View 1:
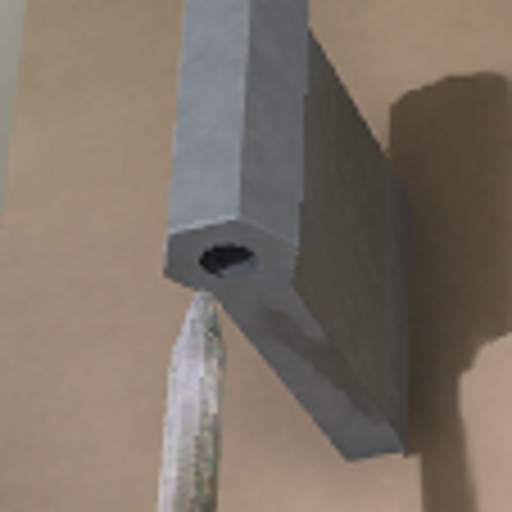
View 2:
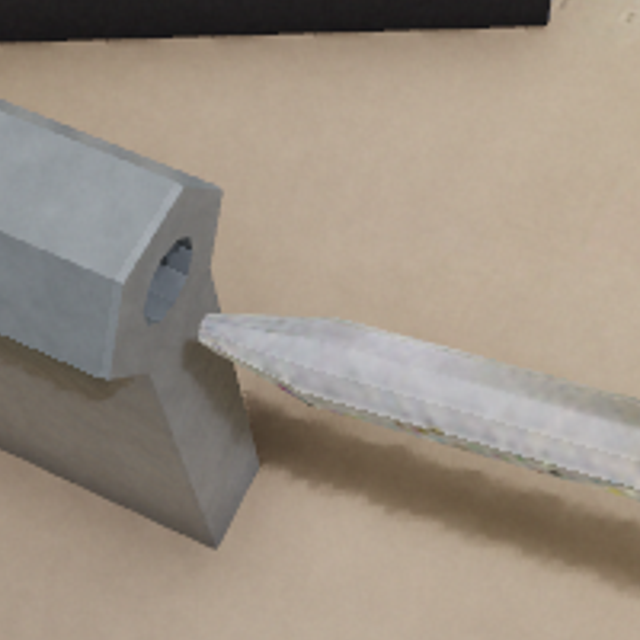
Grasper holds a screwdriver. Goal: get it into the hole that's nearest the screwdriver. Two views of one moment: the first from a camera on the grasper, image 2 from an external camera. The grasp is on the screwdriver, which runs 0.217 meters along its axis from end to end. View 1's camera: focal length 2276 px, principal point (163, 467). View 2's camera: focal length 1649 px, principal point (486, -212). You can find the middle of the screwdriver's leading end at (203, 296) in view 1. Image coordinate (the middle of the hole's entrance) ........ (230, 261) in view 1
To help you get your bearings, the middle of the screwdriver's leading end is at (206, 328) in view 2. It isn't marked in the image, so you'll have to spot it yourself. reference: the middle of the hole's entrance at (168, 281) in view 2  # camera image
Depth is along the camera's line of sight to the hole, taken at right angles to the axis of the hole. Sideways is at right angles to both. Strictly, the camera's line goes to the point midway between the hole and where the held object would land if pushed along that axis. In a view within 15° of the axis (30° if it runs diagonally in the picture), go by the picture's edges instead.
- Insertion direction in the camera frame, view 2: [-0.92, -0.28, 0.28]

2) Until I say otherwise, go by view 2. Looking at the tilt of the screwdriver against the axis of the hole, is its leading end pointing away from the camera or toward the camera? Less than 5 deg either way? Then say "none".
Away

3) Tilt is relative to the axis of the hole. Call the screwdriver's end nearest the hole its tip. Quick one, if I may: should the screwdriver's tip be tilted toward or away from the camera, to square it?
Toward
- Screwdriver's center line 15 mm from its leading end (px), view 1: (195, 406)
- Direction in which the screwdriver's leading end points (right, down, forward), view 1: [0.06, -0.77, 0.64]
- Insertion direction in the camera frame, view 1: [0.06, -0.86, 0.51]
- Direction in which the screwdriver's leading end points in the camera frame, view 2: [-0.93, -0.13, 0.34]
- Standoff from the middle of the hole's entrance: 4.4 mm
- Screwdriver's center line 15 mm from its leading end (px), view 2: (414, 386)
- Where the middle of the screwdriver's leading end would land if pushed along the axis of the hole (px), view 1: (205, 261)

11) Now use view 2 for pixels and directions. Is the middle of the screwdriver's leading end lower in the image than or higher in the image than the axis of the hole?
Lower
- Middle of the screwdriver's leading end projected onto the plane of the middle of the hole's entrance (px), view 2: (148, 304)
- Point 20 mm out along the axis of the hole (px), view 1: (220, 426)
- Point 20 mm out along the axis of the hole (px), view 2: (435, 394)

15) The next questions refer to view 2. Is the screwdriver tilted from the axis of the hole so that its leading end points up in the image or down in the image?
Down

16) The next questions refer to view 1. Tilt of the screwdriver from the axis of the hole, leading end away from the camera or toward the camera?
Away

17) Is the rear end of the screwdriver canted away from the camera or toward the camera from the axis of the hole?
Toward
